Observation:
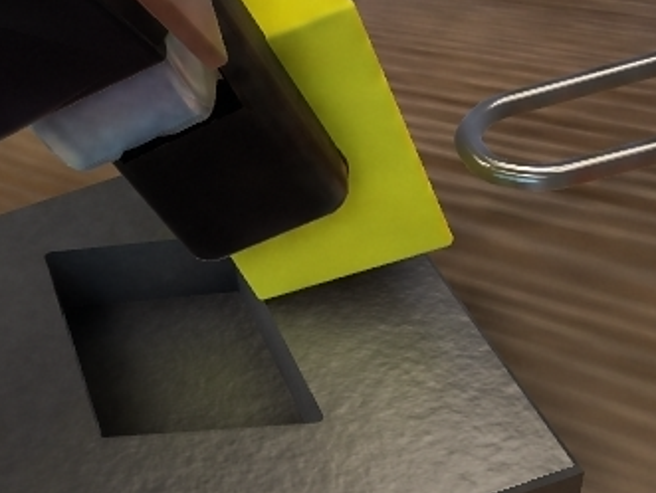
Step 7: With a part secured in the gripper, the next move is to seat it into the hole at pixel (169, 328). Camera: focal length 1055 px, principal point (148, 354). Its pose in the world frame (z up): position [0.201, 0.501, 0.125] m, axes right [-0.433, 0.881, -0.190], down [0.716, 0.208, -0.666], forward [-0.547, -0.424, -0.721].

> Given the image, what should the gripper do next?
Tilt the part's tail end 17° right, pivoting on its lower end. Shift the part 23.2 mm left and 17.4 mm to the near side. Then slide it straight in.
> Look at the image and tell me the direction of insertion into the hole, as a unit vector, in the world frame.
[0.00, 0.00, -1.00]
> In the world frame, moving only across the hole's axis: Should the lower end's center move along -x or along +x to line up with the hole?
+x
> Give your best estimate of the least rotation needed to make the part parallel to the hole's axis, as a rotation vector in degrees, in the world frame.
[-14, -9, 0]
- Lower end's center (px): (306, 197)
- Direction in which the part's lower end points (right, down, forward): [0.47, 0.57, 0.67]
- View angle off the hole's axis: 45°
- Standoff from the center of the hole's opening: 4.9 mm
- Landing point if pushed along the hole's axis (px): (309, 221)
